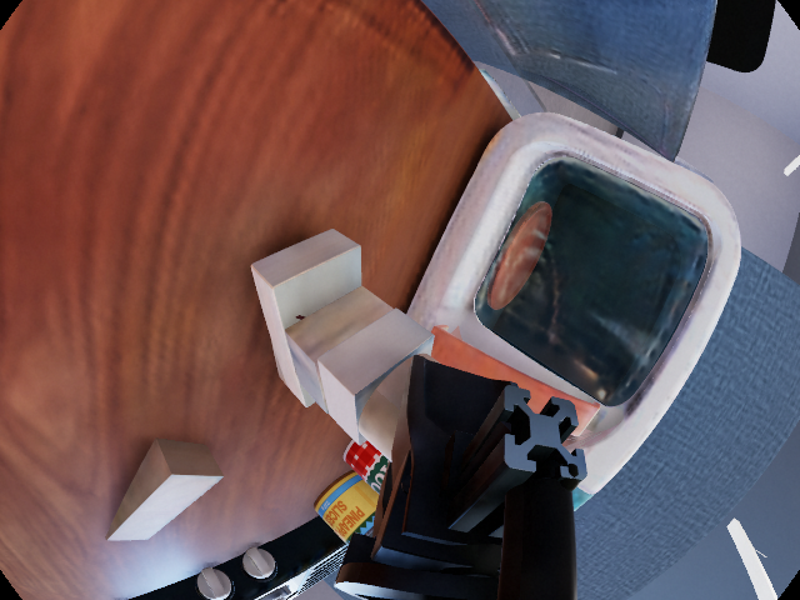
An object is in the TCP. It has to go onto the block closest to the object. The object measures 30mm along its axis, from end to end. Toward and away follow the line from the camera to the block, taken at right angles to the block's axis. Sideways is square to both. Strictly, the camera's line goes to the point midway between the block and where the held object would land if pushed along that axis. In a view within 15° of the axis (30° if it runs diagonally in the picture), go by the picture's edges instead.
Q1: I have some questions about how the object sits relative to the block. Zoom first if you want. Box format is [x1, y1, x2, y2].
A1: [290, 290, 520, 520]
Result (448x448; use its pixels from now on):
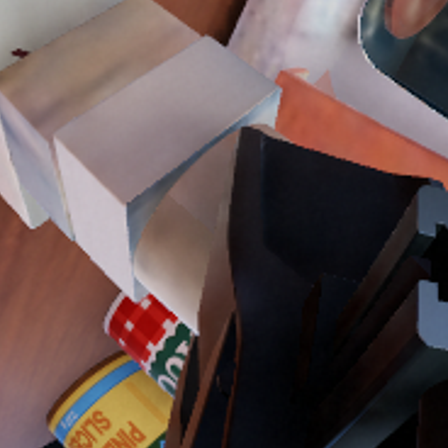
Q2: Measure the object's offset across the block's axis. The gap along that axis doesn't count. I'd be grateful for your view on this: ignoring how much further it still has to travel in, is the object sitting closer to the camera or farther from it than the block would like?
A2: closer
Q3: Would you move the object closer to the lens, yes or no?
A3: No
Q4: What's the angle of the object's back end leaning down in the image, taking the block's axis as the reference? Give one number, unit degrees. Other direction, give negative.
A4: -1
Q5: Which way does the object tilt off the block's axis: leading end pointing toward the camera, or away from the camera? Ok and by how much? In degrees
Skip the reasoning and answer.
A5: 1° toward
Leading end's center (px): (207, 205)
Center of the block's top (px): (205, 204)
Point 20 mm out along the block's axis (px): (307, 290)
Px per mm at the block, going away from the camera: 2.3
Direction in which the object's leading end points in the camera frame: [-0.72, -0.49, 0.49]
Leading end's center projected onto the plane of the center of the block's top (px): (201, 200)
